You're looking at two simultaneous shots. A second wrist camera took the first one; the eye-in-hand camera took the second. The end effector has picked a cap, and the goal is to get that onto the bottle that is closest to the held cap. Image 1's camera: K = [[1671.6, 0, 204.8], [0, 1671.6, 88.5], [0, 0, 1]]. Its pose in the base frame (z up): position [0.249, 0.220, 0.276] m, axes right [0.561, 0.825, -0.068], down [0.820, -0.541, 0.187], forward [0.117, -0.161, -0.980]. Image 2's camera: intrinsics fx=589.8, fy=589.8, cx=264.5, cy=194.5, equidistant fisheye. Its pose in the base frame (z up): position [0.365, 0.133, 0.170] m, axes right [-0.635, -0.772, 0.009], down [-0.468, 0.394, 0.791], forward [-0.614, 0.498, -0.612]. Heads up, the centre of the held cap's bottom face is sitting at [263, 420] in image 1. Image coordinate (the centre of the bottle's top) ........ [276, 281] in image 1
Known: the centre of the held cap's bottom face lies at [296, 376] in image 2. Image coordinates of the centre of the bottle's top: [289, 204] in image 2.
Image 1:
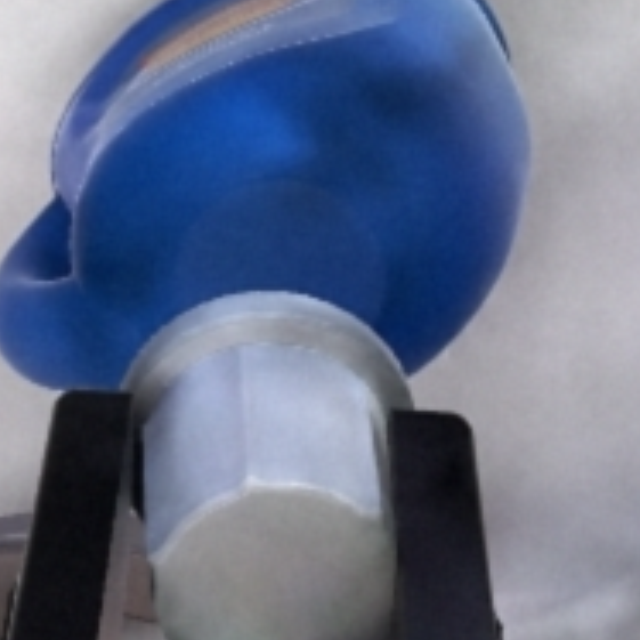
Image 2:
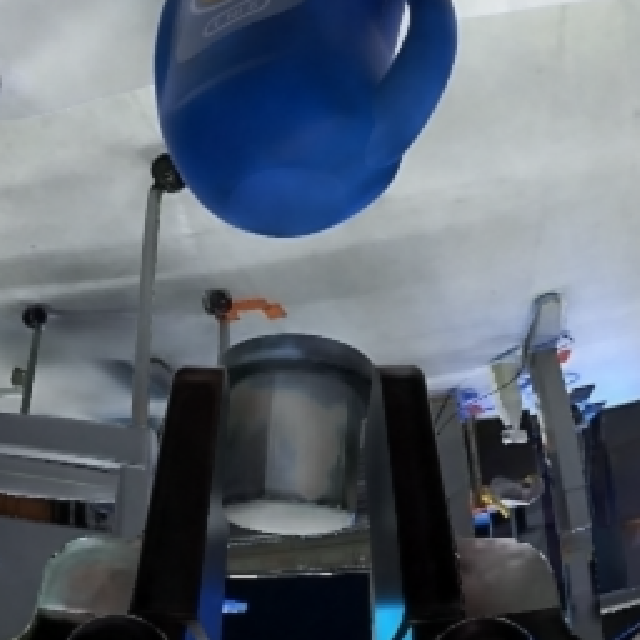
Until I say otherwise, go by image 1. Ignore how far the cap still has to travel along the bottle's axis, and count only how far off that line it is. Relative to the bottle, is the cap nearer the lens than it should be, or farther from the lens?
Farther
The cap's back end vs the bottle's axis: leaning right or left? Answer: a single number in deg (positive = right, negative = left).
5.5
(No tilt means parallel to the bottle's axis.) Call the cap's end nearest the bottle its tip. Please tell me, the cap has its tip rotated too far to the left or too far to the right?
Too far to the left.
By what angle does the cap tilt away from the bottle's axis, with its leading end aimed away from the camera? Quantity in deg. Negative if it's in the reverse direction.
-9.7
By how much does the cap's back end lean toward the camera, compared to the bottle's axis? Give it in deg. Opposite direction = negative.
-9.7
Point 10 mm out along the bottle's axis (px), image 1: [273, 311]
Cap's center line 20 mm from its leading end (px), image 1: [276, 562]
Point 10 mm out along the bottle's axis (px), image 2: [291, 248]
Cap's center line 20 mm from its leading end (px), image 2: [288, 494]
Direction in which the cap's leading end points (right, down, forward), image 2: [0.09, -0.68, 0.73]
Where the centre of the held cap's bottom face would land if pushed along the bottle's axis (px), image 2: [289, 199]
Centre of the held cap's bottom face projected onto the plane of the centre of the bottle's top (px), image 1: [274, 295]
